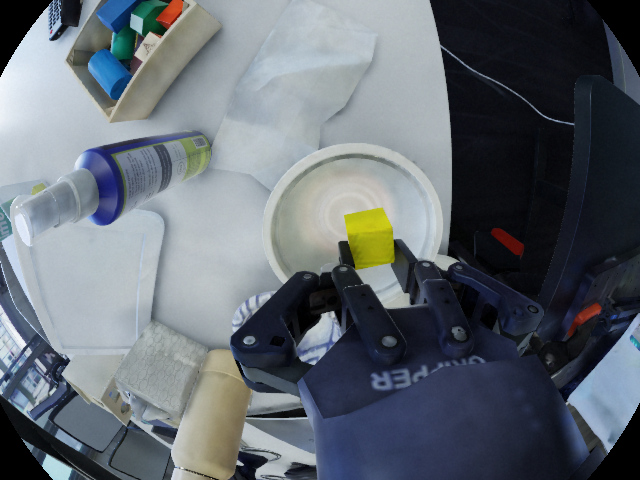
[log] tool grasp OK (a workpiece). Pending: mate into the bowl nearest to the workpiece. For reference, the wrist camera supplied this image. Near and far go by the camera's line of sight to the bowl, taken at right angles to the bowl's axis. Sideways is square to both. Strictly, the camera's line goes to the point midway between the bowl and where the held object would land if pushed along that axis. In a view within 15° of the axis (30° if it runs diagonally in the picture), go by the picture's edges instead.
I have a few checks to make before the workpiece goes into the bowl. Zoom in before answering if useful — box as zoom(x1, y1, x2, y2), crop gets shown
zoom(190, 80, 520, 410)
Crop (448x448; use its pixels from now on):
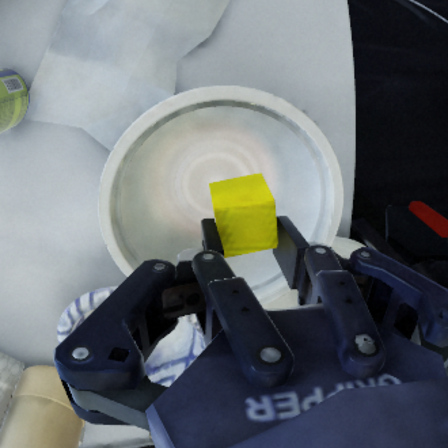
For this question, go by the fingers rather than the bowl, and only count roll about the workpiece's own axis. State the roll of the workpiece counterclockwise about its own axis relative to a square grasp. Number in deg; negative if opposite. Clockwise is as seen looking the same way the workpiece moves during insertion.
11
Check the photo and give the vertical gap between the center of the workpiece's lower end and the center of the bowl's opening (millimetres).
12.7
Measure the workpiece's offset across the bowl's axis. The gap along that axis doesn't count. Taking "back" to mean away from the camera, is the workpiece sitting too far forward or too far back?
too far forward
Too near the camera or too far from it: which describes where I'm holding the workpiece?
Too near the camera.
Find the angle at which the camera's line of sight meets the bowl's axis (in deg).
27
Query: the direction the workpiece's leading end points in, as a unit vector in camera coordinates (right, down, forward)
[0.00, -0.55, 0.84]
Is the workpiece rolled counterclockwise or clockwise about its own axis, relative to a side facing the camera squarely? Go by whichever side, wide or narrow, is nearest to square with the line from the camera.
Clockwise
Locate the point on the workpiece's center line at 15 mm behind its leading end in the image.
(243, 215)
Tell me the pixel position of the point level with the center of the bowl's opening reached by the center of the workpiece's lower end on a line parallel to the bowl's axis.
(235, 191)
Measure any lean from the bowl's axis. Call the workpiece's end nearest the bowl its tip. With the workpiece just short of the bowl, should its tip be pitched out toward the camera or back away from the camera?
Back away from the camera
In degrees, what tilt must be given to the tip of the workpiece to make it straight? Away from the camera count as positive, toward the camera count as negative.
+7°
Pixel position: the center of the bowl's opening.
(225, 216)
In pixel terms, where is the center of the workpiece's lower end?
(238, 200)
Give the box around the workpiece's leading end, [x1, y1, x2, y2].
[208, 172, 266, 226]
